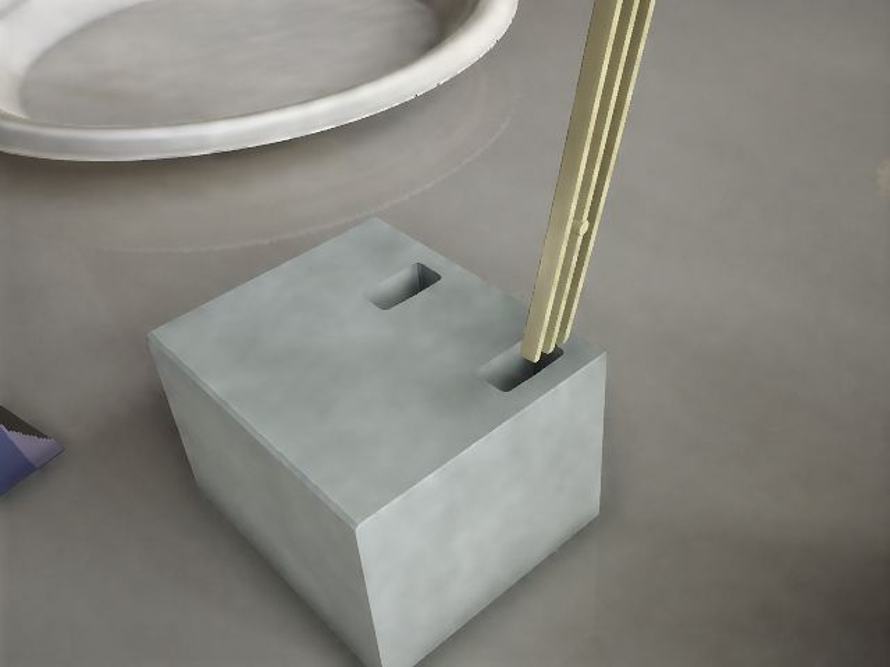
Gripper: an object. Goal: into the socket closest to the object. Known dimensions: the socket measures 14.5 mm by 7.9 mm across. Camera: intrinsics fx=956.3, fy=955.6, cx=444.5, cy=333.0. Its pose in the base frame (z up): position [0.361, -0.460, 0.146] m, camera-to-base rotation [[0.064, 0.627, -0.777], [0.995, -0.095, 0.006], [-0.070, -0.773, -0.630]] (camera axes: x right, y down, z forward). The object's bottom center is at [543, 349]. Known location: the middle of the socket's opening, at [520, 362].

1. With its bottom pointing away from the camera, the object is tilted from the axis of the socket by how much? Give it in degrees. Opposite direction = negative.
-5.0
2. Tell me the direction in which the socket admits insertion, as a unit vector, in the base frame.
[0.00, 0.00, -1.00]
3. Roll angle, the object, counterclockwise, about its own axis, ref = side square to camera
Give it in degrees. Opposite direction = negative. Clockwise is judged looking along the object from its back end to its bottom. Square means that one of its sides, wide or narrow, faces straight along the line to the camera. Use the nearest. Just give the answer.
-27.2
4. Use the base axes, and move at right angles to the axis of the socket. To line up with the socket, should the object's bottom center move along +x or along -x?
-x
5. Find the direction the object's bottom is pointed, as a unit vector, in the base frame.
[0.06, -0.21, -0.98]
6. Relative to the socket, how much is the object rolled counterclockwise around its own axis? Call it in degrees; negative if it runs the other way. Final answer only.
+8.4
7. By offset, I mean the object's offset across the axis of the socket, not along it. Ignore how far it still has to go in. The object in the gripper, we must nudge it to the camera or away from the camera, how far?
Away from the camera, 5.7 mm.
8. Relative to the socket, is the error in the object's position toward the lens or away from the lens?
Toward the lens
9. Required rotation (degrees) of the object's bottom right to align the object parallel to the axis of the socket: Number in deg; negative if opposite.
+11.8
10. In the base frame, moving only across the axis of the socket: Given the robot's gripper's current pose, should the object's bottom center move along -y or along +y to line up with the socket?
-y
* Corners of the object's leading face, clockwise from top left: [517, 356], [552, 333], [568, 342], [533, 365]
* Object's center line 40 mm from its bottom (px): [603, 107]
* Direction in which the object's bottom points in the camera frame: [-0.14, 0.81, 0.57]
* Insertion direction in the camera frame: [0.07, 0.77, 0.63]
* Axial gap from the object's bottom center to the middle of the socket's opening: 0.0076 m
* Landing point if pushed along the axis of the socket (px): [543, 385]
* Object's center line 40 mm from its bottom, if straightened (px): [542, 114]
